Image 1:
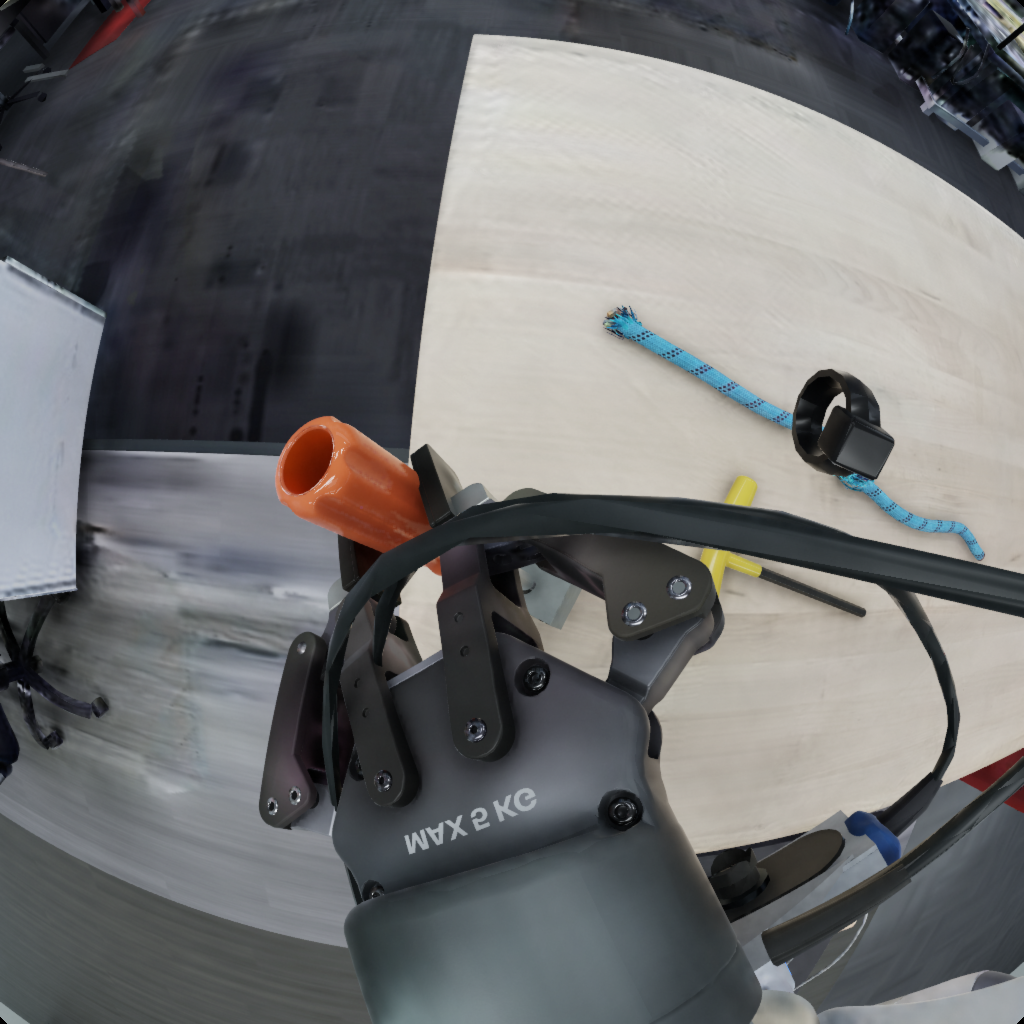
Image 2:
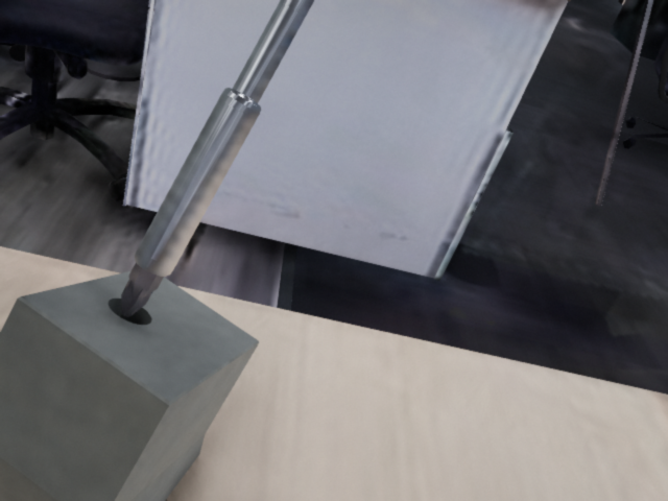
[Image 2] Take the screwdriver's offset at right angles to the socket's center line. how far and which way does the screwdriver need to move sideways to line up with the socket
0.7 mm right
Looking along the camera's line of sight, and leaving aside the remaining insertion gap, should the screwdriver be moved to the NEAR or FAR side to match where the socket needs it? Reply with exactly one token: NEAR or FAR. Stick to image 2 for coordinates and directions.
FAR
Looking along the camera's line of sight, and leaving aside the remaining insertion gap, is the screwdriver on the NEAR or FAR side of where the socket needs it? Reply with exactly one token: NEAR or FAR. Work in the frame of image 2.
NEAR
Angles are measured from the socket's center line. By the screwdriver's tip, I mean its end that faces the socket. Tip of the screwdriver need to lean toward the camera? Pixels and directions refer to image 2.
No
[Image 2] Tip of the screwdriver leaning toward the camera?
Yes
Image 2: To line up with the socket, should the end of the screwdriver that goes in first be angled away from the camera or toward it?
away
